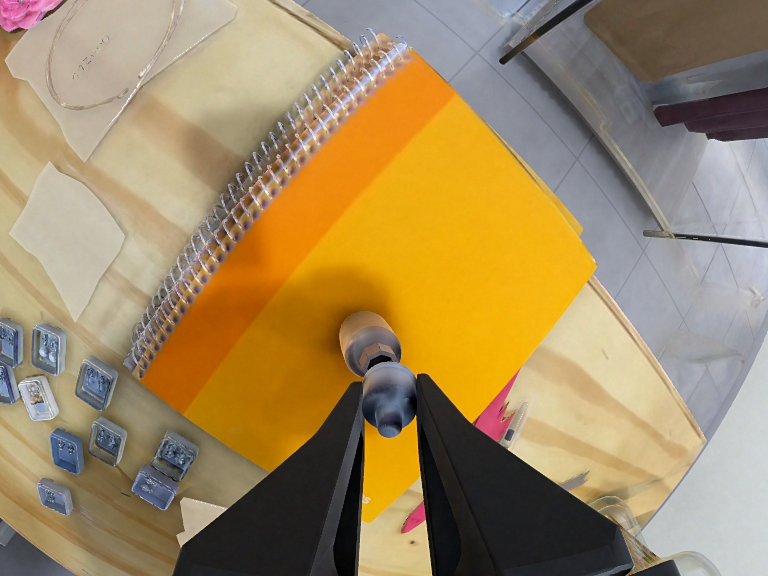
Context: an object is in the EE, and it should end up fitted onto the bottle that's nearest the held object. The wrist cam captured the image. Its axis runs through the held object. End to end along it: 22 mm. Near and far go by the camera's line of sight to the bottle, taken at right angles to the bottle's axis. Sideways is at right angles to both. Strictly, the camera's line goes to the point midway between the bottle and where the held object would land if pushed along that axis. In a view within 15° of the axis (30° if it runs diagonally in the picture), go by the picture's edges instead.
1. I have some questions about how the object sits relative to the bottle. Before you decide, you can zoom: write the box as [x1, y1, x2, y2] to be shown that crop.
[310, 330, 430, 450]
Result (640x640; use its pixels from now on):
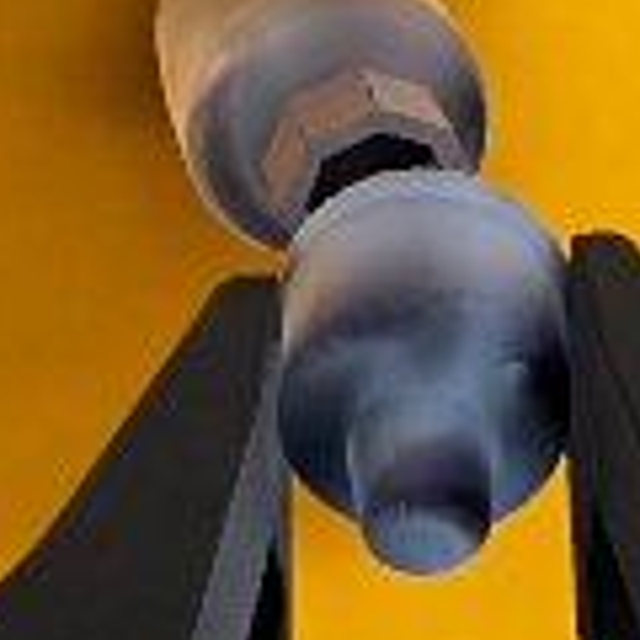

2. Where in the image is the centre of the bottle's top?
(382, 204)

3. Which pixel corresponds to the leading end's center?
(427, 296)

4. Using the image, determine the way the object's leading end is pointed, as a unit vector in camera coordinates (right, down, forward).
[0.01, -0.30, 0.95]

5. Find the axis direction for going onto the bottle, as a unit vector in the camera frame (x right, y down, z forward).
[-0.19, -0.17, 0.97]

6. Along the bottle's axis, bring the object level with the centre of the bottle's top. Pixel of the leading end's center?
(385, 213)

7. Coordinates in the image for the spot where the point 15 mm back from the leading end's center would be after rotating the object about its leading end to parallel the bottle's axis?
(489, 418)

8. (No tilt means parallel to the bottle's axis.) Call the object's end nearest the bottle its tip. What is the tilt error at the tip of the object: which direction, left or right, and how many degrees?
Right, 14°

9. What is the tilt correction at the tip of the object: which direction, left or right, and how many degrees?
Left, 14°

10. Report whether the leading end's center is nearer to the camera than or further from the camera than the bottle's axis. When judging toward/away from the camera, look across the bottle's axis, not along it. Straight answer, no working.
further

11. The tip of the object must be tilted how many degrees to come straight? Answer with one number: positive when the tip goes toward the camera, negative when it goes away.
-2°

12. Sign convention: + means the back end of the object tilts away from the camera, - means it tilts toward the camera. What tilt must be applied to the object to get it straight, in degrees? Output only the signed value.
-2

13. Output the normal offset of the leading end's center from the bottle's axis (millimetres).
0.7
